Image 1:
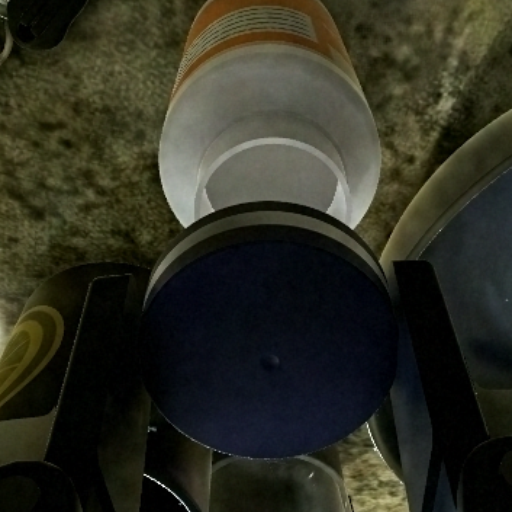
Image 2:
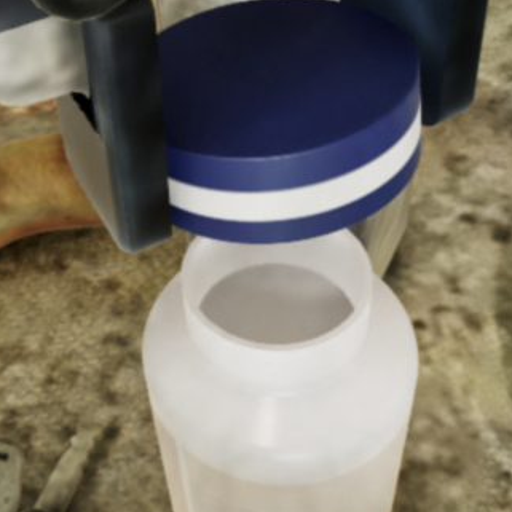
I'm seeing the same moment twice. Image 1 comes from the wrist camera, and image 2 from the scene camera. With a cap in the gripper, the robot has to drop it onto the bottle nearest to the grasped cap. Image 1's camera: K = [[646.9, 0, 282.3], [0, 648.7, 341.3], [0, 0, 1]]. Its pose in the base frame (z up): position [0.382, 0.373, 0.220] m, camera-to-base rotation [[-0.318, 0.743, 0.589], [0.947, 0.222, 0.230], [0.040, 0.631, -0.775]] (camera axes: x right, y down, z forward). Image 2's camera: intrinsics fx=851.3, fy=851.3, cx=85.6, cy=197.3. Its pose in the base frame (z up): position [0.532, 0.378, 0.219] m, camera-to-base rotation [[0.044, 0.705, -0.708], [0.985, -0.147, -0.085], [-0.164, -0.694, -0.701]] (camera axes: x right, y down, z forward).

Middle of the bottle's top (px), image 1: [273, 214]
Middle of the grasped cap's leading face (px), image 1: [268, 316]
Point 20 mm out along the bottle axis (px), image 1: [276, 269]
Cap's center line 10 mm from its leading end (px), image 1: [269, 349]
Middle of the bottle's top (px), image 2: [274, 272]
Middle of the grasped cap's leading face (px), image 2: [268, 148]
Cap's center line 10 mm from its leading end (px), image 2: [263, 89]
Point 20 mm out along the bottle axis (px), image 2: [273, 189]
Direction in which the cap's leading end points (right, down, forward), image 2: [0.21, 0.76, 0.62]
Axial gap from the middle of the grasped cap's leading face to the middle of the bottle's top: 31.0 mm
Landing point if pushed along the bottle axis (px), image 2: [271, 284]
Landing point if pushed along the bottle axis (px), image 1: [264, 223]
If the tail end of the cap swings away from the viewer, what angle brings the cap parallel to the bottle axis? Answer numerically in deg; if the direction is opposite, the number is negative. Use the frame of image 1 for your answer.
+6
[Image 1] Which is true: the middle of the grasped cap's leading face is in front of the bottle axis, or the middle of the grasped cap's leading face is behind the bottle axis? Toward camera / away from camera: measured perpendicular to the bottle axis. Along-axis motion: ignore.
Behind
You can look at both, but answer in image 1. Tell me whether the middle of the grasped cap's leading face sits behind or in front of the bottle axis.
Behind
